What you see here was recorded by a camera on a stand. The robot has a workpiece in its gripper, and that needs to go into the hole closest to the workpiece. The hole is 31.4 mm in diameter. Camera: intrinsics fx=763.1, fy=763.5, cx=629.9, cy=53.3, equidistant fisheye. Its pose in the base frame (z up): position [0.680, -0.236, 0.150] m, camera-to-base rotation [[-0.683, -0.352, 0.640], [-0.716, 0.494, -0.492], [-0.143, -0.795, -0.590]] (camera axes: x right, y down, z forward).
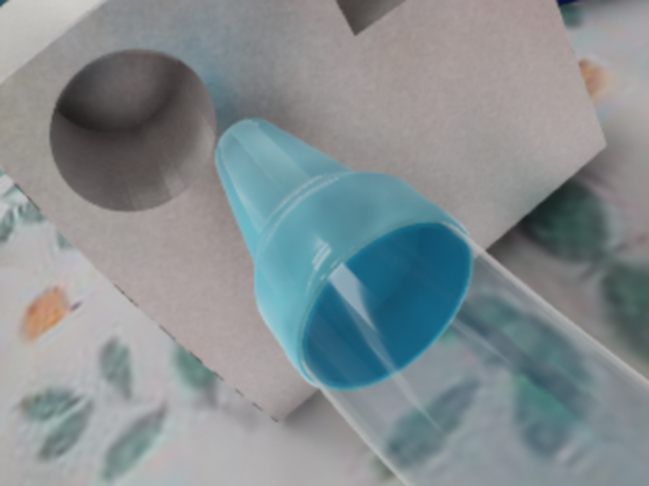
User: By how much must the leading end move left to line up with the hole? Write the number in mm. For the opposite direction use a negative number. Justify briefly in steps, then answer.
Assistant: Leading end at x=244, y=147, hole at x=134, y=134
Gap along the axis ≈ 8.3 mm
Pushed straight in, it lands at x=231, y=126
Its miss has a component of 89.9 px right
Scale that way ≈ 5.34 px/mm
Offset = 89.9 / 5.34 = 16.8 mm
So: 16.8
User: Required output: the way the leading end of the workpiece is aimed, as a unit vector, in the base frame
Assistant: [0.99, 0.08, 0.14]
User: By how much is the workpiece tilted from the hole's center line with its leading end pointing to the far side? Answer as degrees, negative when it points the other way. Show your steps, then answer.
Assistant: Leading end at x=244, y=147
50 mm back along its center line: x=410, y=329
If it were straight, that would be at x=368, y=321
The difference has a component of 32.8 px to the far side
At about 5.07 px/mm, that's 32.8 / 5.07 = 6.5 mm
Its back end leans asin(6.5 / 50) = 7° that way, so its leading end points to the near side
So: -7
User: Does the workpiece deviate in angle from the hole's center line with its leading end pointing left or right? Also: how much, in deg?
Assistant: 5 degrees left
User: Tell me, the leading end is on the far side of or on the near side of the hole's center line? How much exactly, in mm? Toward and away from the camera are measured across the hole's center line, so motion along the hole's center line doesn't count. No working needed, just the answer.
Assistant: 8.2 mm to the far side
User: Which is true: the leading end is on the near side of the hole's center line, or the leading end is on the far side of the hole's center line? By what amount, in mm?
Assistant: 8.2 mm to the far side
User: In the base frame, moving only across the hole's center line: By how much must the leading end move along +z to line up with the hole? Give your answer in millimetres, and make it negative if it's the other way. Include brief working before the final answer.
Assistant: Move right ≈ -16.8 mm, along [0.00, -1.00, -0.07]
Move to the far side ≈ -8.2 mm, along [0.00, 0.07, -1.00]
z: -16.8 × -0.07 + -8.2 × -1.0 = 9.4 mm
So: 9.4
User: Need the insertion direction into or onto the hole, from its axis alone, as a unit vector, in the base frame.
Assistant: [1.00, 0.00, 0.00]
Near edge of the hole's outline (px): x=96, y=58
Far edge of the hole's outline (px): x=171, y=200
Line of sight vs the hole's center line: 28 degrees
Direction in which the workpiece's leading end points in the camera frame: [-0.75, -0.41, 0.51]
